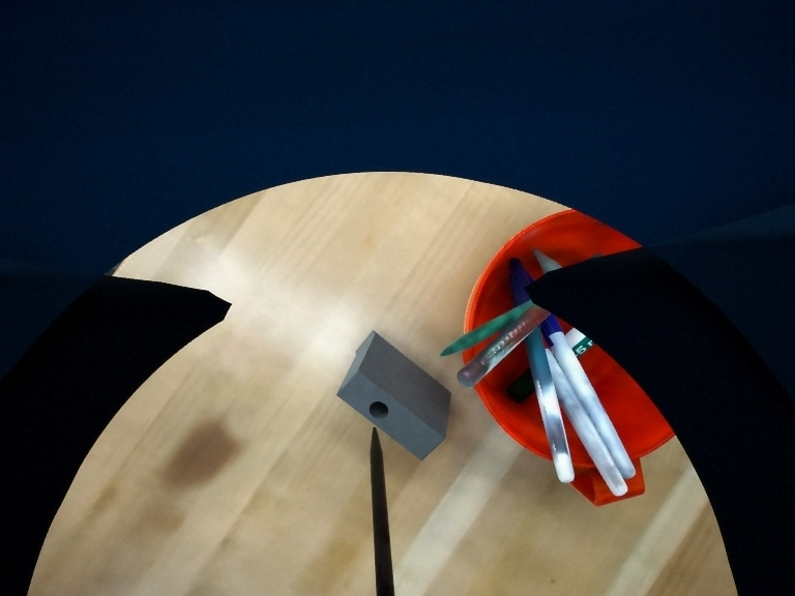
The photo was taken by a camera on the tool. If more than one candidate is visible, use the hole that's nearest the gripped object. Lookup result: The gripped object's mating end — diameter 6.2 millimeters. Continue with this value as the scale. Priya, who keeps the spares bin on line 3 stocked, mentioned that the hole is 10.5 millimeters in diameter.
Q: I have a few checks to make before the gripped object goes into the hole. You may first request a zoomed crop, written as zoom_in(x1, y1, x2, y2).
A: zoom_in(330, 360, 440, 470)
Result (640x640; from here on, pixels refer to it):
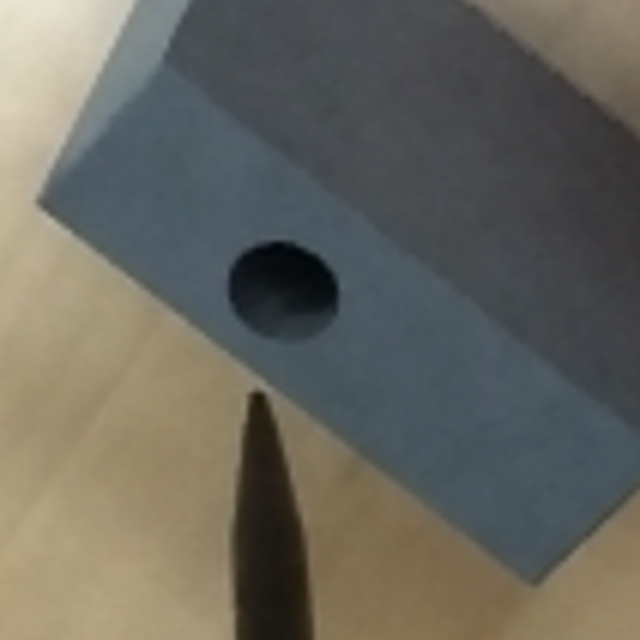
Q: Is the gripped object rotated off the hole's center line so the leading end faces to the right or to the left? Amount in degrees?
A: 12.6° left
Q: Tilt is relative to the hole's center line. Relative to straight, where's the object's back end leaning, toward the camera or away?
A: It's leaning toward the camera.
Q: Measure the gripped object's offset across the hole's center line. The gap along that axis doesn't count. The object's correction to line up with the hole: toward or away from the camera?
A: Away
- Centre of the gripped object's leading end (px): [258, 397]
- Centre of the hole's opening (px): [283, 292]
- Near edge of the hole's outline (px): [299, 245]
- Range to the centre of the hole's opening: 30.7 cm
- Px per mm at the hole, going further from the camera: 9.3
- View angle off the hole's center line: 33.6°
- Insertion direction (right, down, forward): [0.16, -0.35, 0.92]
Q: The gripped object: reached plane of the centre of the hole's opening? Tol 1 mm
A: No
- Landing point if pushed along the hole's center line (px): [303, 266]
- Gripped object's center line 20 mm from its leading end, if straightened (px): [209, 539]
